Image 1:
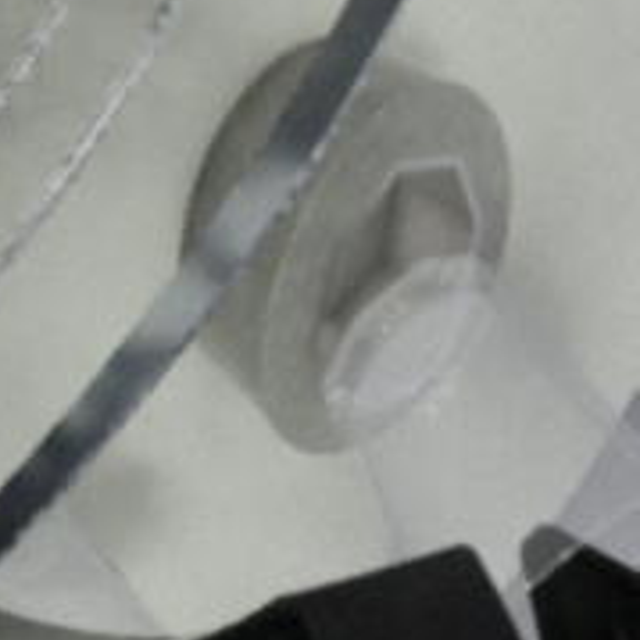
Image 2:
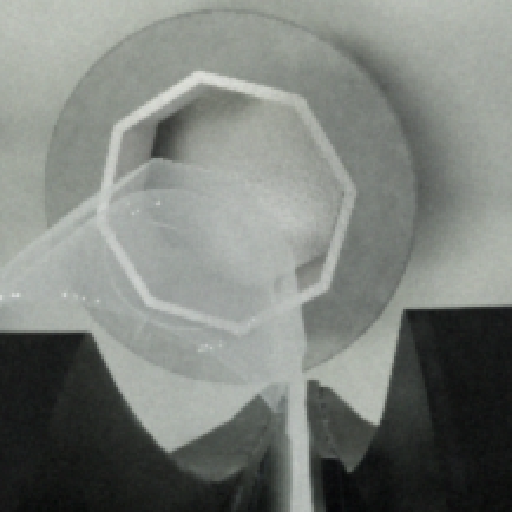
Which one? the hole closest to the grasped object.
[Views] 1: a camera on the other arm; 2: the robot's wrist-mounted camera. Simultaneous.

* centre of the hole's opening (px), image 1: (402, 284)
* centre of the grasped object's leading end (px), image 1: (404, 341)
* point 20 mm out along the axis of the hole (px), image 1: (444, 317)
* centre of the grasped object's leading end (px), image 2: (180, 261)
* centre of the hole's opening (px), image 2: (220, 206)
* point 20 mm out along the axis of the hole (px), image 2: (205, 220)
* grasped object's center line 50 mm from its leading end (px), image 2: (140, 361)
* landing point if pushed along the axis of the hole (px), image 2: (194, 247)
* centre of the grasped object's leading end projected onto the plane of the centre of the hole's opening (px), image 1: (369, 311)
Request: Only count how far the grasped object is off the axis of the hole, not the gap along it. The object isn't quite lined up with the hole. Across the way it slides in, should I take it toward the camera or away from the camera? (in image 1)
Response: away
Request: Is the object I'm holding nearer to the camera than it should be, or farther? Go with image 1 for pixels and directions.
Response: It's nearer than it should be.
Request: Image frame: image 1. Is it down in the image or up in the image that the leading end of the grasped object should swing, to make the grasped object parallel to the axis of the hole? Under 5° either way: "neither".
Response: down
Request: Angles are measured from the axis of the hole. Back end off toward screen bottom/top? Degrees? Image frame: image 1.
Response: Toward screen bottom, 12.3°
